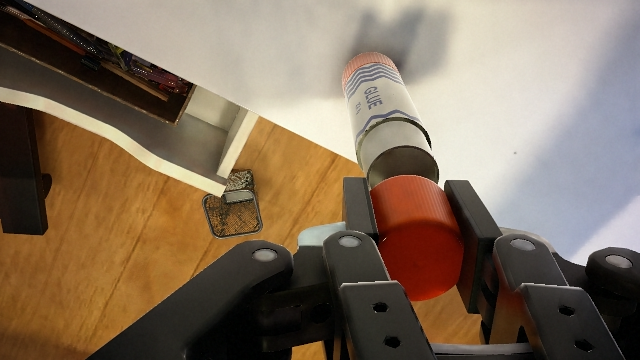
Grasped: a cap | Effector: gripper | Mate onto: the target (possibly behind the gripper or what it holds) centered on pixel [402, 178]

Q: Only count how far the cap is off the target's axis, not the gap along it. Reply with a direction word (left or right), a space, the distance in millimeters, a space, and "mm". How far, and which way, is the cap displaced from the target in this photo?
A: left 3 mm

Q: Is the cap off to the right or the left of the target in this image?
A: The left

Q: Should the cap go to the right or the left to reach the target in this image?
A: The right

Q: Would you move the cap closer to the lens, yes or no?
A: Yes
